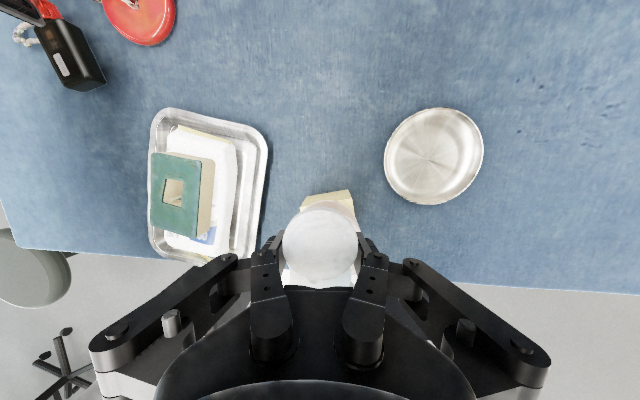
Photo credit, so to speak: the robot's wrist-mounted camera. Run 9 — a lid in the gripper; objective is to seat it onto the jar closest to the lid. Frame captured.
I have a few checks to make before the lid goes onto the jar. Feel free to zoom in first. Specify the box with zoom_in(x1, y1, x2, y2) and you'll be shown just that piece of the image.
zoom_in(220, 120, 420, 320)
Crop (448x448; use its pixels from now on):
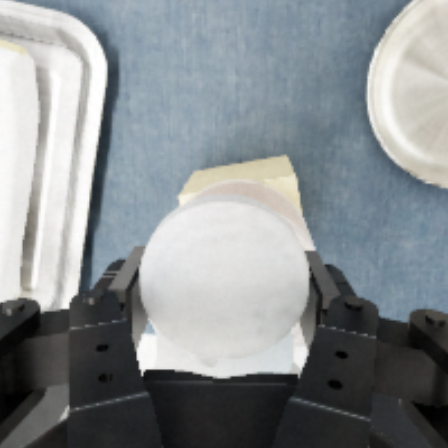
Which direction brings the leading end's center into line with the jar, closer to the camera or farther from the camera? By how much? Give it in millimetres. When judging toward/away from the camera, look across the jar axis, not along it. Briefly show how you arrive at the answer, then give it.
Leading end at [224, 270], jar at [224, 348]
Gap along the axis ≈ 2.3 mm
Pushed straight on, it lands at [225, 267]
Its miss has a component of 79.8 px closer to the camera
Scale that way ≈ 2.66 px/mm
Offset = 79.8 / 2.66 = 30.0 mm
Answer: 30.0 mm farther
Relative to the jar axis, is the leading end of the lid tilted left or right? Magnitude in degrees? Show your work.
Leading end at [224, 270]
10 mm back along its center line: [224, 284]
If it were straight, that would be at [222, 285]
The difference has a component of 1.8 px right
At about 3.31 px/mm, that's 1.8 / 3.31 = 0.5 mm
Its back end leans asin(0.5 / 10) = 3° that way, so its leading end points left
Answer: 3° left
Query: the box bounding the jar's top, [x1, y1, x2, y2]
[155, 283, 294, 407]
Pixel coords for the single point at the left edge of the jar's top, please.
[155, 338]
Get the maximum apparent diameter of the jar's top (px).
140
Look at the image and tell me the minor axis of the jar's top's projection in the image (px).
122
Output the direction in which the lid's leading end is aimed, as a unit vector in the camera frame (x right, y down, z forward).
[0.01, -0.22, 0.97]
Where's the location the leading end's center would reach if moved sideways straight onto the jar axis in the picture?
[223, 352]
